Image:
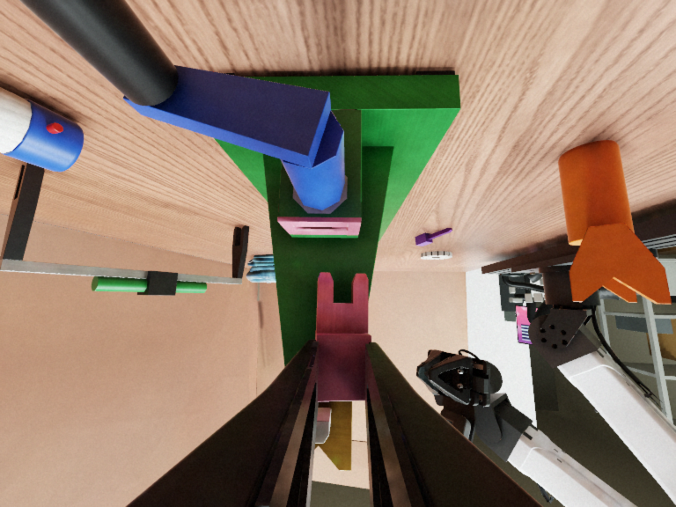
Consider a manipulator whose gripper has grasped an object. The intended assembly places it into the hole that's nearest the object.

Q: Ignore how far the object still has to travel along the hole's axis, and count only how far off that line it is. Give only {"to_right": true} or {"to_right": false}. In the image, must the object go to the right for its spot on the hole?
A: {"to_right": false}
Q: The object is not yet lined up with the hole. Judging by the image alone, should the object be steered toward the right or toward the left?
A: Toward the left
